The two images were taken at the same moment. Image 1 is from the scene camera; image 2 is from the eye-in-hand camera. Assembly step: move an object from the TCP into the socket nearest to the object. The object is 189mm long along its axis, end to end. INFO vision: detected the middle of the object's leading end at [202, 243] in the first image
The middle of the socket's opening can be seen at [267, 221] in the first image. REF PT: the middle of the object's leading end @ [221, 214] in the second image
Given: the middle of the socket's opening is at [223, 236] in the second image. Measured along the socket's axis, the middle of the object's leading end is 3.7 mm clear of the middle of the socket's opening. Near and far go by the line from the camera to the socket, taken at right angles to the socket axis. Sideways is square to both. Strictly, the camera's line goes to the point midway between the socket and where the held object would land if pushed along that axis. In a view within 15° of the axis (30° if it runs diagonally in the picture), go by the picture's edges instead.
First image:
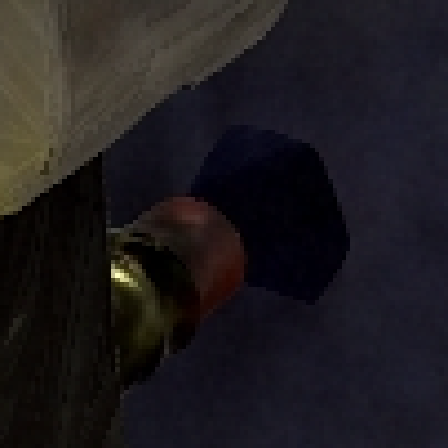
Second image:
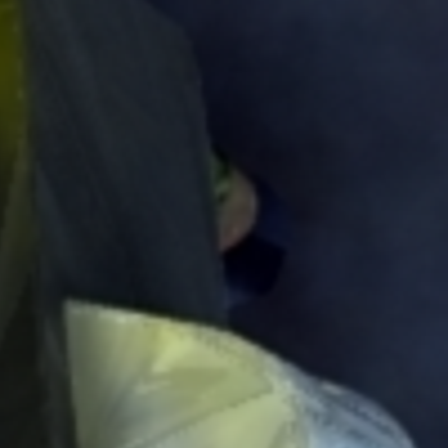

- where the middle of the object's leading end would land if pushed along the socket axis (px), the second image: [240, 223]
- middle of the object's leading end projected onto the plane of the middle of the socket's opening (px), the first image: [244, 225]

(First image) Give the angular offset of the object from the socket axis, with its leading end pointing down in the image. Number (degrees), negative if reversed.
-11

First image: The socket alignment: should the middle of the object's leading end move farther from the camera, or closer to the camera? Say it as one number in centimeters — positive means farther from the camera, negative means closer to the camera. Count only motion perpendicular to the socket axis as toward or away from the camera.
-0.16

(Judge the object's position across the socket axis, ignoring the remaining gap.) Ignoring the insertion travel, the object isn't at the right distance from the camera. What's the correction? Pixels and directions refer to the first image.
Bring it closer to the camera.
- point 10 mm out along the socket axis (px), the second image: [167, 211]
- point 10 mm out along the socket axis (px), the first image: [149, 272]

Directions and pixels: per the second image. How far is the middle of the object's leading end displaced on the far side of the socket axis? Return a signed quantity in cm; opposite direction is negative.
-0.07
